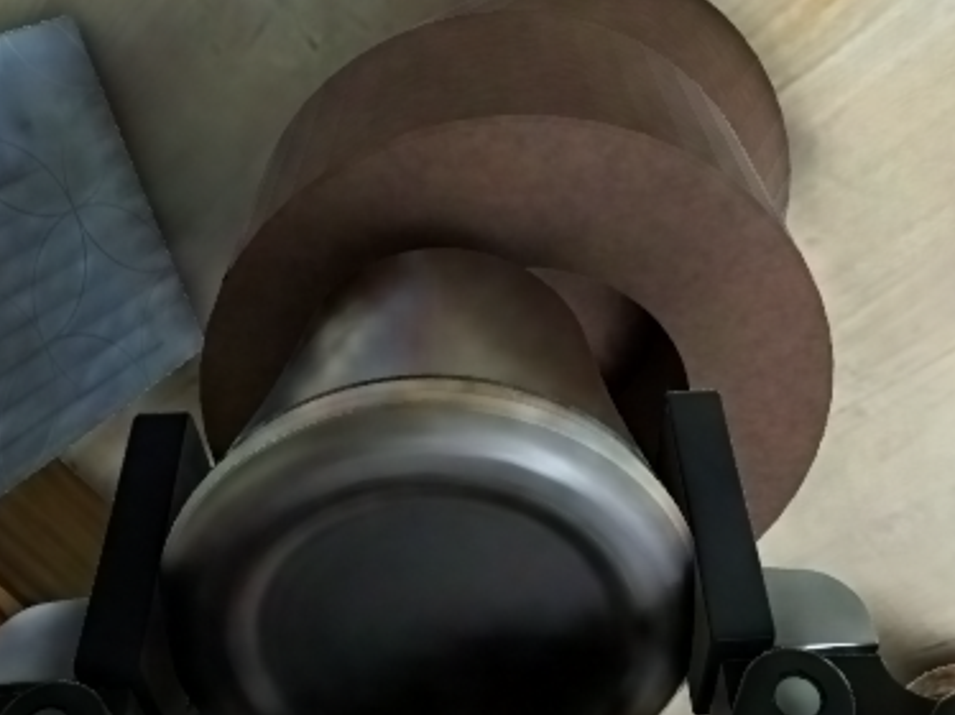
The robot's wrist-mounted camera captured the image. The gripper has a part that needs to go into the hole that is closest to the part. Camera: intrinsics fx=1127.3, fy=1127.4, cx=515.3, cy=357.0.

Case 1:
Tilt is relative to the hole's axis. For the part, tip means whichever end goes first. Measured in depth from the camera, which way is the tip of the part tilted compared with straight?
Away from the camera
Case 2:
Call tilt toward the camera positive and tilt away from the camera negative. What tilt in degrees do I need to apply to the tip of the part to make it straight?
+3°
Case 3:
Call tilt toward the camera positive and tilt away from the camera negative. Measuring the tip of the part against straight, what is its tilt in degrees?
-3°
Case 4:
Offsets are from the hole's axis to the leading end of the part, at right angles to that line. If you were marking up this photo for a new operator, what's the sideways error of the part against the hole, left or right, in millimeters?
Left, 13 mm
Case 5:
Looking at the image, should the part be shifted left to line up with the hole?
No
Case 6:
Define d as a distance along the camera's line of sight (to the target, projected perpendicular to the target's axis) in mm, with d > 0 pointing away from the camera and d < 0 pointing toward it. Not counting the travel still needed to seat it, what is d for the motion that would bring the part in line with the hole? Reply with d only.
17
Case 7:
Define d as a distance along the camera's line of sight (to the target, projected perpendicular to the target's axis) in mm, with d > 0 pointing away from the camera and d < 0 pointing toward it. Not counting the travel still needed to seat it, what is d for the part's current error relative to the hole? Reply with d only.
-17
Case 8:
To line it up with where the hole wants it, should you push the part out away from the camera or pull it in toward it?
Push out
